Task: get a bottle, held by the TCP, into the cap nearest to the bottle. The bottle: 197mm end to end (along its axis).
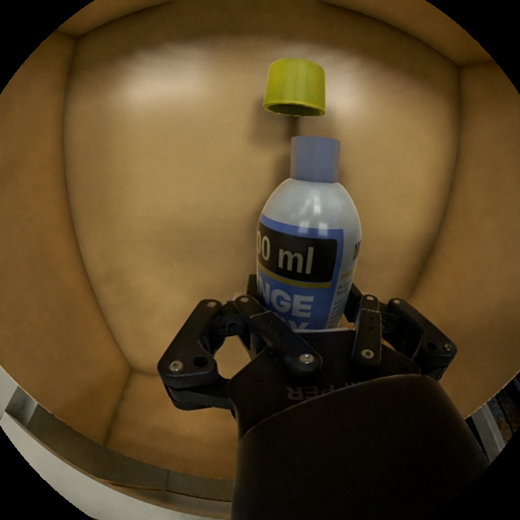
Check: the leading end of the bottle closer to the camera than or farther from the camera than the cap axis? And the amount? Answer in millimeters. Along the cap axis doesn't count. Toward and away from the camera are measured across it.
Hard to tell from this view: probably between 3.0 mm closer and 8.0 mm farther. A closer look or another angle would help.
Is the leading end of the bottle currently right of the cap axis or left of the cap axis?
right
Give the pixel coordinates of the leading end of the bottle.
(315, 139)
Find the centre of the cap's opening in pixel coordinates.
(294, 110)
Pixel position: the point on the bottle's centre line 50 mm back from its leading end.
(310, 221)
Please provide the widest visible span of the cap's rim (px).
55 px
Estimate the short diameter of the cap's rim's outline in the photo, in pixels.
11 px
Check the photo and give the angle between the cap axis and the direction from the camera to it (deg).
78°
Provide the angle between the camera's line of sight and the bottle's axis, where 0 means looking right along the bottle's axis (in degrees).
84°
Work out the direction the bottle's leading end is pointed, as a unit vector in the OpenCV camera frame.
[0.01, -0.89, -0.46]
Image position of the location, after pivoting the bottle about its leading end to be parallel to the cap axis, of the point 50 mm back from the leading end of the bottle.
(305, 220)
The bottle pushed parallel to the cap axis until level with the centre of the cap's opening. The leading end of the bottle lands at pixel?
(318, 115)
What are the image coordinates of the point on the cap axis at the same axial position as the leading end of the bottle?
(292, 135)
